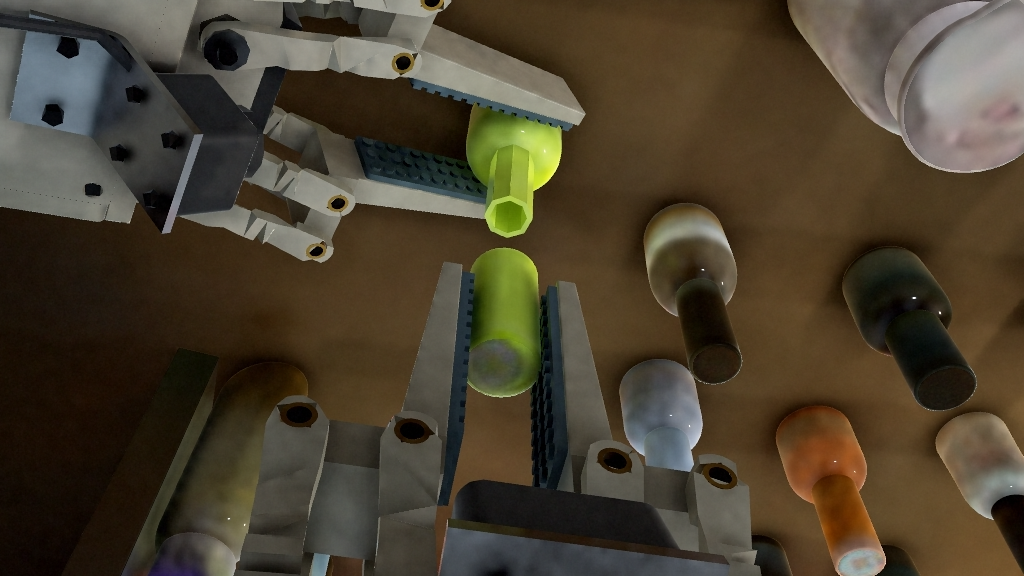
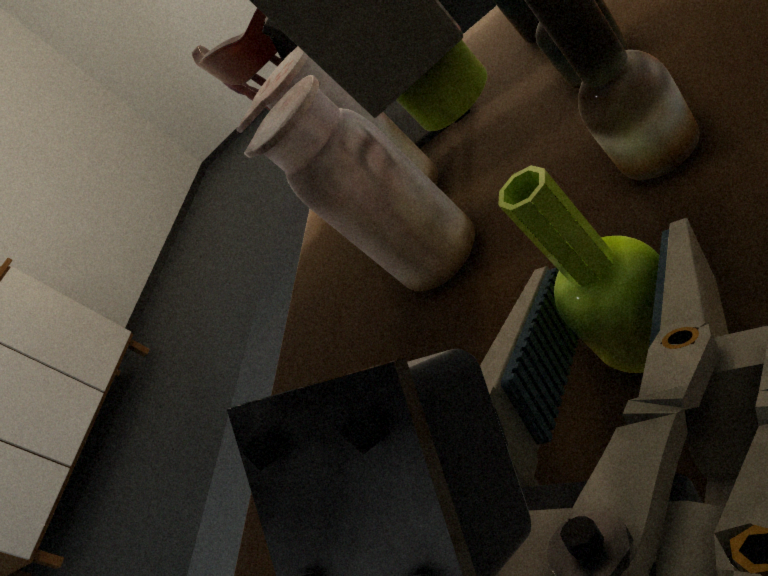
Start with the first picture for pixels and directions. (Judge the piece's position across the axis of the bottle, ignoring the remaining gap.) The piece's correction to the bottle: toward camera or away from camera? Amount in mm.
Toward camera, 1.8 mm.
